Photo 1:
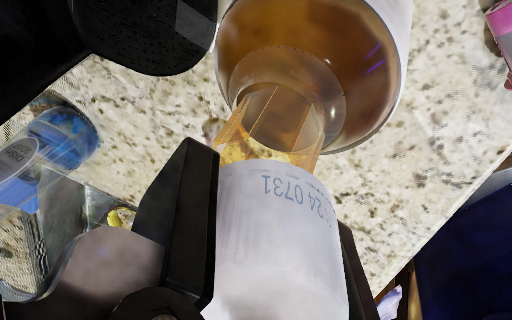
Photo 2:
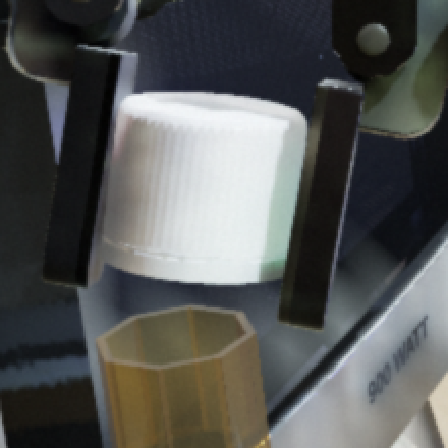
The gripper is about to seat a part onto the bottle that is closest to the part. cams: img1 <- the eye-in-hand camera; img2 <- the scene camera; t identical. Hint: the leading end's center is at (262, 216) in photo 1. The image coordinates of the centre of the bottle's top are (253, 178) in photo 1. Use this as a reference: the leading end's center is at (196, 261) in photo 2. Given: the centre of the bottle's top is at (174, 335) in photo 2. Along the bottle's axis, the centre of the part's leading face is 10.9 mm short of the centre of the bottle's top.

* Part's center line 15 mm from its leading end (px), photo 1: (257, 275)
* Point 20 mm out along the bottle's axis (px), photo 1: (221, 240)
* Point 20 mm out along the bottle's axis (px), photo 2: (157, 216)
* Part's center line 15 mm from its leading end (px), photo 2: (204, 167)
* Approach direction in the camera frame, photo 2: [0.15, 0.93, 0.32]
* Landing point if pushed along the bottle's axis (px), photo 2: (206, 325)
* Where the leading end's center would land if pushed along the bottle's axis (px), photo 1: (276, 184)

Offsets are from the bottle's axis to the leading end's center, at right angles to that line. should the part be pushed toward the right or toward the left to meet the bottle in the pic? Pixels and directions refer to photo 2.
toward the left

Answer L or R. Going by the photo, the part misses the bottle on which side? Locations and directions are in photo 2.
R

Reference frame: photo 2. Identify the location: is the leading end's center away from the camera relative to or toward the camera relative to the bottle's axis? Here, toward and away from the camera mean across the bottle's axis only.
Away

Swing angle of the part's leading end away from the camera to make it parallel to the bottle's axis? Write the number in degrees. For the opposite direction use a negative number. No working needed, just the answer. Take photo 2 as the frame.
7

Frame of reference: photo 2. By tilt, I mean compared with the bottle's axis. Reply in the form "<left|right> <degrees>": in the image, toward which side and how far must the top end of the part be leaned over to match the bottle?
left 12

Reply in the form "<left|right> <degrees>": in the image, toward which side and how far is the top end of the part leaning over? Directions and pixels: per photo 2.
right 12
